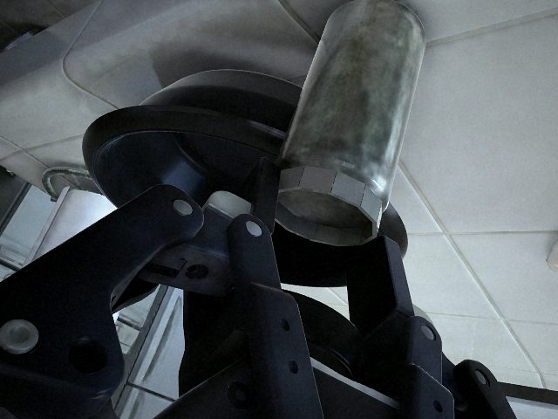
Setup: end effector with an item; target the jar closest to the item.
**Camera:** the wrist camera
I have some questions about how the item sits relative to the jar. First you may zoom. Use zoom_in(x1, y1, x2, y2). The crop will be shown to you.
zoom_in(140, 129, 430, 419)
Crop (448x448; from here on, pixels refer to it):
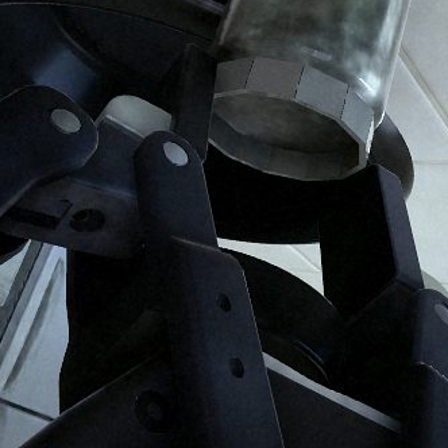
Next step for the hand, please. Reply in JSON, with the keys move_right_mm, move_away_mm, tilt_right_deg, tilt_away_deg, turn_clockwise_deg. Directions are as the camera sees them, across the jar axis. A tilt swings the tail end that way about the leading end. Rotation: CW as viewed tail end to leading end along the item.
{"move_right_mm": -0.2, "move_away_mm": 3.0, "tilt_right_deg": 1, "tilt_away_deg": 12, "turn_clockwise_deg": 0}
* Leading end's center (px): [229, 307]
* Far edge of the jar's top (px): [267, 173]
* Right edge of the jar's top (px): [365, 165]
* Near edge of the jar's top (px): [290, 96]
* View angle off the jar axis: 64.1°
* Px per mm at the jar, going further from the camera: 2.0
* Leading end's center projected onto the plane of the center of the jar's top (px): [280, 133]
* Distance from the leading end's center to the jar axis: 3.1 mm
